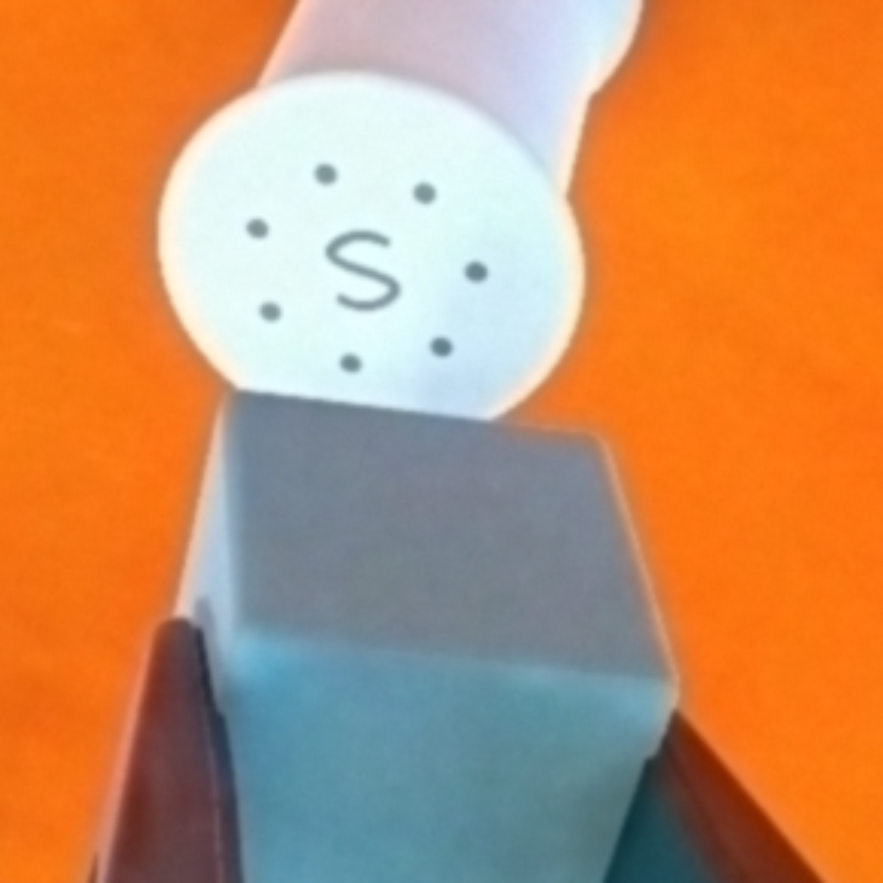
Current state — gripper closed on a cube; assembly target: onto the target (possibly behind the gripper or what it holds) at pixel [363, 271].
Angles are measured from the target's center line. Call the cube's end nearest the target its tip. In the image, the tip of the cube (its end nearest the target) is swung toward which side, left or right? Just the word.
left
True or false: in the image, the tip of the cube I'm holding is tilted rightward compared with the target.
False
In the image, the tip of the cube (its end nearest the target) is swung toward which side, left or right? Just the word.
left
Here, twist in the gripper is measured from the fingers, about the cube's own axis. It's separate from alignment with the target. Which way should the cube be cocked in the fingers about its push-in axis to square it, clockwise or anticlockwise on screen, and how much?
anticlockwise, 2°
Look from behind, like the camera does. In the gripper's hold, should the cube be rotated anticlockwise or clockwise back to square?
It should be rotated anticlockwise by 2 degrees.
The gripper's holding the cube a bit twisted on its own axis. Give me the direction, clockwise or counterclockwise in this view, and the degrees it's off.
Clockwise, 2°
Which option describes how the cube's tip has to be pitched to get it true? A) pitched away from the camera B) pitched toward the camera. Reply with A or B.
B
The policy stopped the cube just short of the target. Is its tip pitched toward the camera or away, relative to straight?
Its tip is pitched away from the camera.
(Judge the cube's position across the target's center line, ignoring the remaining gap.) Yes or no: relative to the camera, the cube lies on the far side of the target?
Yes
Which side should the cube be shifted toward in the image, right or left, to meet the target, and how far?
Left, 6.4 mm
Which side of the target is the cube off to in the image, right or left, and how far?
Right, 6.4 mm
